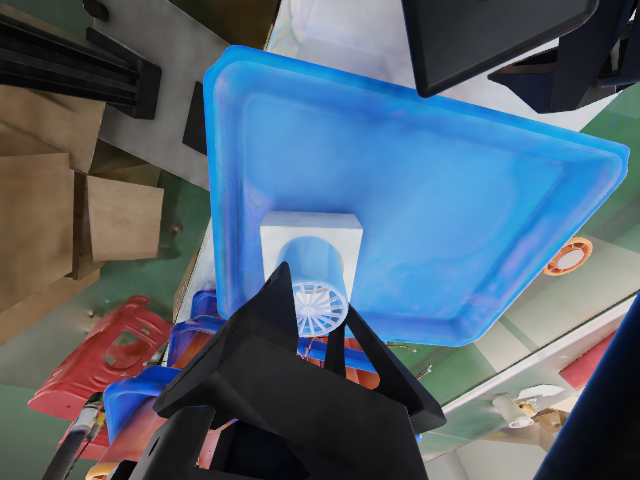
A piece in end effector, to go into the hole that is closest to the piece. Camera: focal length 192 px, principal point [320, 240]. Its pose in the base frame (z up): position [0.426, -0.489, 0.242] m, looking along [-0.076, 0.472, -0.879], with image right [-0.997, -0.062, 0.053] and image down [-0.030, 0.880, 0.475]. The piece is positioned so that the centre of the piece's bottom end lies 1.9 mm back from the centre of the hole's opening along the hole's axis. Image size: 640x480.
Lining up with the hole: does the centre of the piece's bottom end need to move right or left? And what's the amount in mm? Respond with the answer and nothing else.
Right, 2.8 mm

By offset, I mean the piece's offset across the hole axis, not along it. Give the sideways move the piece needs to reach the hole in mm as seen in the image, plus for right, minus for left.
+2.8 mm

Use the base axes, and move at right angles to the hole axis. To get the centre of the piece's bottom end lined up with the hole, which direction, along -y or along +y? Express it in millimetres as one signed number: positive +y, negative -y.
8.4

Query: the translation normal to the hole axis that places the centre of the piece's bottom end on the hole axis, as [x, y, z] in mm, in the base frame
[-3.2, 8.4, 0.0]

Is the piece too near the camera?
Yes

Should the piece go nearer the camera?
No

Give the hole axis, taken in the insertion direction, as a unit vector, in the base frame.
[0.00, 0.00, -1.00]

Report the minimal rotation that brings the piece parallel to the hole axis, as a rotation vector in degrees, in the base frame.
[0, 0, 0]

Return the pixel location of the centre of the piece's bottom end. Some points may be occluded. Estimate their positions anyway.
[308, 263]

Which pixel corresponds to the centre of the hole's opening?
[311, 269]

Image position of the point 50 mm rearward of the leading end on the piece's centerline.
[307, 306]

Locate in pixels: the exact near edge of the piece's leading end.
[307, 235]

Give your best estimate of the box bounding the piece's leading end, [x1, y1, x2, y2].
[276, 235, 339, 286]

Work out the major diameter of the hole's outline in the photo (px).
66 px

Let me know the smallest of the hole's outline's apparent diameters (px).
53 px

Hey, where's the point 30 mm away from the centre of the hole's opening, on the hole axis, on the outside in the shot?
[312, 292]

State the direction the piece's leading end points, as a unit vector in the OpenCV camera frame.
[-0.04, -0.48, 0.88]

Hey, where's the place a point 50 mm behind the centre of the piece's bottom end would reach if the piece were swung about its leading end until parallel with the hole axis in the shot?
[308, 306]

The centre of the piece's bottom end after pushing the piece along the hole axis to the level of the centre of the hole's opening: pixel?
[308, 261]
